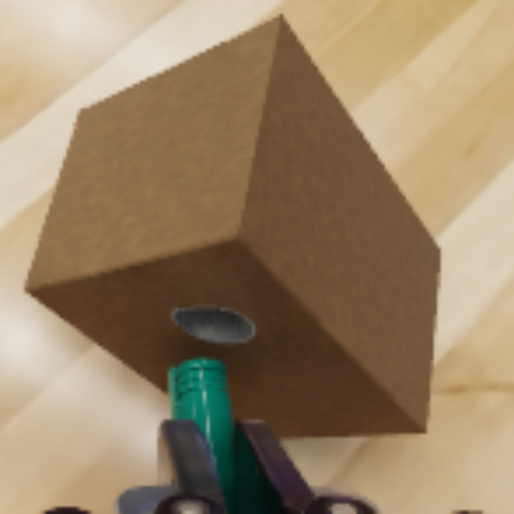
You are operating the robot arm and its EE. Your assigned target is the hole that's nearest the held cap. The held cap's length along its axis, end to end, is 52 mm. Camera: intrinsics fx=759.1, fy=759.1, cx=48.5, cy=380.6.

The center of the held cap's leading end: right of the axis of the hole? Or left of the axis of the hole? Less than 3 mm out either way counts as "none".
none

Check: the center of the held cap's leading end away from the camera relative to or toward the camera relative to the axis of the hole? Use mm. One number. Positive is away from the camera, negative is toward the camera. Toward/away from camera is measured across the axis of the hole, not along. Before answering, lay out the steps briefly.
Leading end at (196, 369), hole at (212, 324)
Gap along the axis ≈ 4.6 mm
Pushed straight in, it lands at (200, 351)
Its miss has a component of 28.7 px away from the camera
Scale that way ≈ 2.0 px/mm
Offset = 28.7 / 2.0 = 14.4 mm
=> 14.4

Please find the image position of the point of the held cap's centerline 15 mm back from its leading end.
(203, 428)

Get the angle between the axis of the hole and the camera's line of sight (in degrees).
62°

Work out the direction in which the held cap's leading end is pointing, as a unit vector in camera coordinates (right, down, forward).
[-0.02, -0.91, 0.42]

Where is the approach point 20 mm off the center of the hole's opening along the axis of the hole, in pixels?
(195, 407)

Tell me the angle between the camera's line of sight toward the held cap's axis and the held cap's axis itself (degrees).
65°

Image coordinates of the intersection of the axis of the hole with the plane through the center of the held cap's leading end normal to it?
(208, 343)

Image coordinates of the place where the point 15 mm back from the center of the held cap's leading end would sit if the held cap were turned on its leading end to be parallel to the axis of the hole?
(184, 428)
